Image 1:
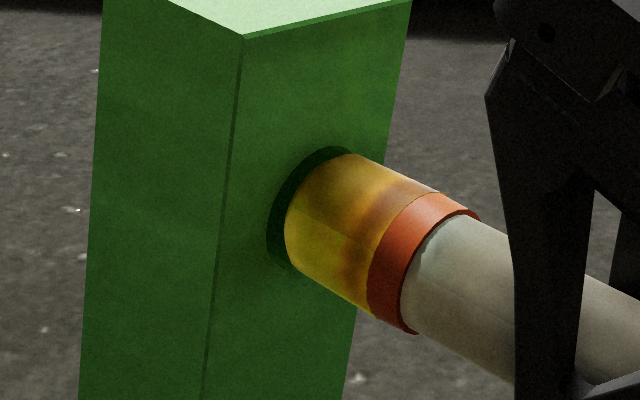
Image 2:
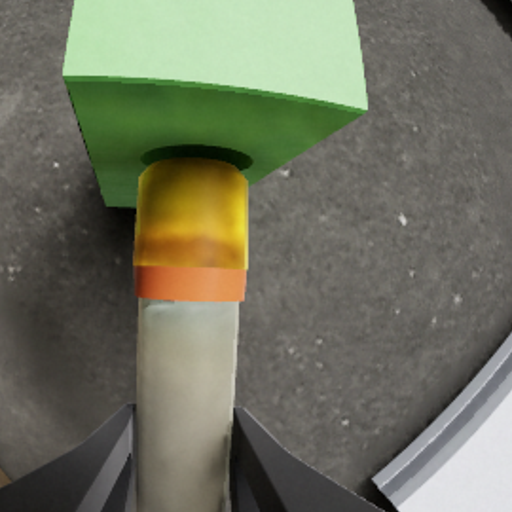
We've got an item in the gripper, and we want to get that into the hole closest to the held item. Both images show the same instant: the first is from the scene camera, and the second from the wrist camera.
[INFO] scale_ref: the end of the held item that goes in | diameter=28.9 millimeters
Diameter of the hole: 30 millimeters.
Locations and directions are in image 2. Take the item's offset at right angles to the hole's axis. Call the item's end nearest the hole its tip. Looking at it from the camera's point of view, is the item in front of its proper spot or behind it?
front
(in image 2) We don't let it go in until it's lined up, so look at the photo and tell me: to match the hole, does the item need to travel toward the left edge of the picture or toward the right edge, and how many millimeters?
Toward the right edge, 0.8 mm
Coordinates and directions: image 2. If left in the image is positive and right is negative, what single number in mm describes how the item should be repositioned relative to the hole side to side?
-0.8 mm
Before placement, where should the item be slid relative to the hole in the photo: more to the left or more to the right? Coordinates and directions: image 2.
It should be slid more to the right.
